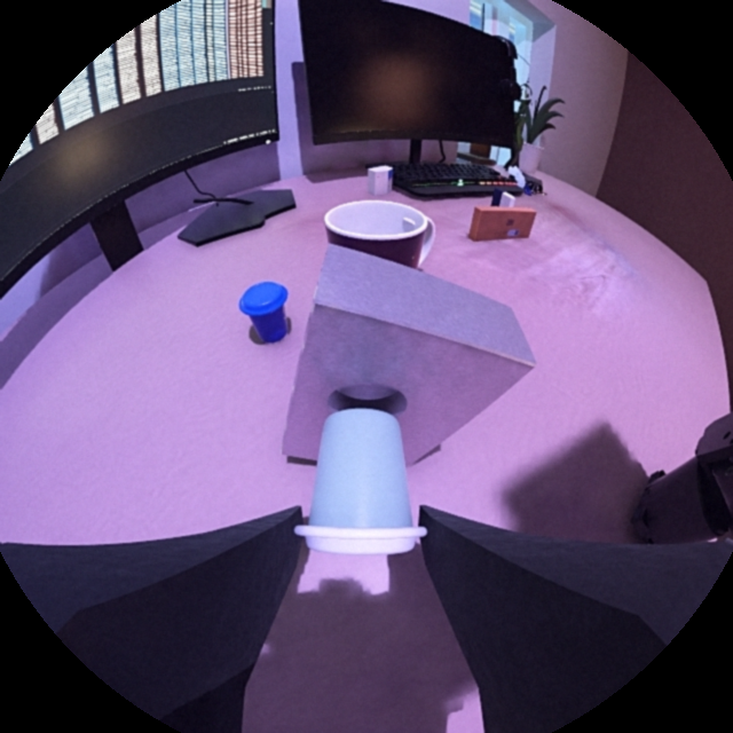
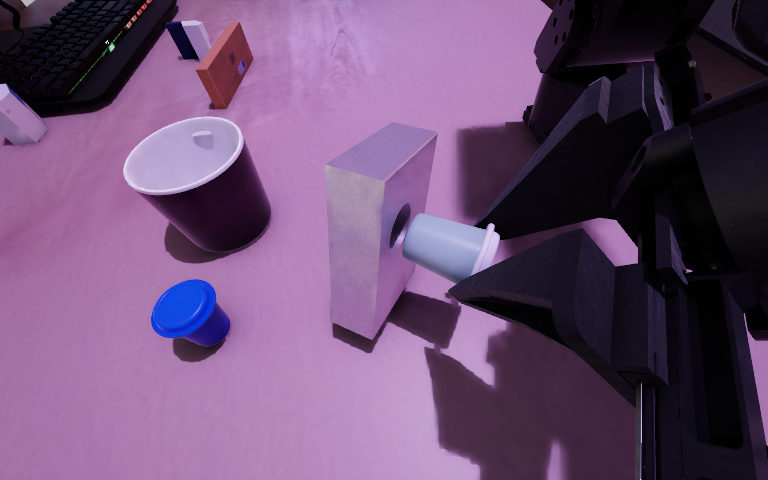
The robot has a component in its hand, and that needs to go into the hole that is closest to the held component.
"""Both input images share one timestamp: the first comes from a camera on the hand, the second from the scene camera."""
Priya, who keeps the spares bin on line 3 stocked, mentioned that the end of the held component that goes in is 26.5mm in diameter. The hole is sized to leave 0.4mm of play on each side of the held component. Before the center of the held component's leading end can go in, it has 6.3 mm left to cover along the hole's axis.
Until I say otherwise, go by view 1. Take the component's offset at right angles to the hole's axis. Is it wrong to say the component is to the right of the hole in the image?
Yes
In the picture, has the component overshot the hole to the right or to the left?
It has overshot to the left.
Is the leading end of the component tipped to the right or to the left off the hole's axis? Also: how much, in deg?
Left, 1°
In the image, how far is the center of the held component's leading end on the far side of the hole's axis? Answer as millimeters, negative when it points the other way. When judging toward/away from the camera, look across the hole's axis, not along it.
0
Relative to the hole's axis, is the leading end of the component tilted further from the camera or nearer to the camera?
Nearer
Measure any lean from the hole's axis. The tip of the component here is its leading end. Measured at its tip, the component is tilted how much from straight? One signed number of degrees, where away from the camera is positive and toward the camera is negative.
-5°
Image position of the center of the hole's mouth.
[367, 405]
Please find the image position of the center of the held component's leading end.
[361, 422]
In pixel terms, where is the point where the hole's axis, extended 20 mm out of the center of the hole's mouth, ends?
[366, 460]
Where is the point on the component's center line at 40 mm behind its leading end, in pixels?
[360, 545]
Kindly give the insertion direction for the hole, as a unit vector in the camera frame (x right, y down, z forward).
[0.02, -0.78, 0.62]
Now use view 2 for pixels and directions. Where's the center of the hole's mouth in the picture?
[400, 228]
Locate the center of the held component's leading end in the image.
[410, 234]
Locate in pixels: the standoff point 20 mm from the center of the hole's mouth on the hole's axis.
[436, 240]
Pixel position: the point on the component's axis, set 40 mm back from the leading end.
[485, 262]
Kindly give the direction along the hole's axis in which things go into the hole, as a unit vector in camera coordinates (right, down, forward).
[-0.90, -0.31, 0.31]
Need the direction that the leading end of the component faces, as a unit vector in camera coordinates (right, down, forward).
[-0.91, -0.35, 0.23]
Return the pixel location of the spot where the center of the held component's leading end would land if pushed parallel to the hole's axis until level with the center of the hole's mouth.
[399, 231]
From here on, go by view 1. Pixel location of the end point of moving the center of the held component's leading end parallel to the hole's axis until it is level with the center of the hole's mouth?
[362, 405]
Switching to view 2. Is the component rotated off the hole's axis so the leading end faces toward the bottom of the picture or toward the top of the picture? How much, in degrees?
Up, 2°
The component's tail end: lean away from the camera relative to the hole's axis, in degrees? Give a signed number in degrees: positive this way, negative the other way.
5
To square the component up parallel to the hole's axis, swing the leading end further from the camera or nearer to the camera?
Further
